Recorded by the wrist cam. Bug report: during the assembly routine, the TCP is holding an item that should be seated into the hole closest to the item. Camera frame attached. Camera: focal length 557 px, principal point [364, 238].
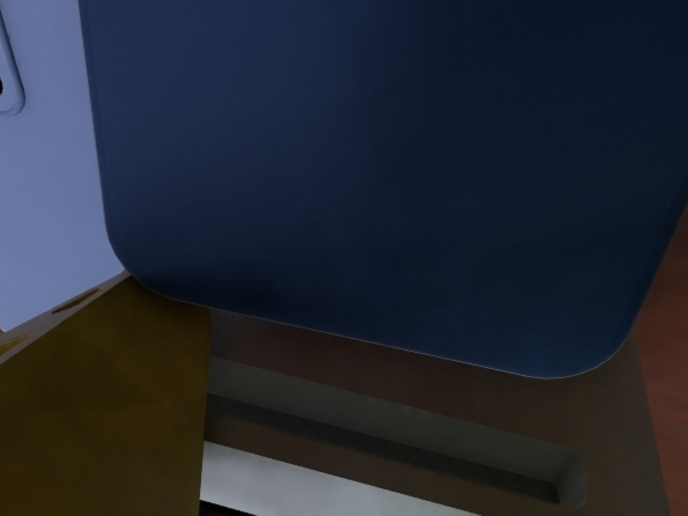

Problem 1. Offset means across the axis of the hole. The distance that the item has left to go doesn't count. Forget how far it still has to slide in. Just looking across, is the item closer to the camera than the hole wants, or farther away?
farther away

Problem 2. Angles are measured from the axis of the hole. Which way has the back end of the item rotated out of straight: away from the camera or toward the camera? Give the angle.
Away from the camera, 12°

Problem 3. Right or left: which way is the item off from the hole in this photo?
It's off to the left.
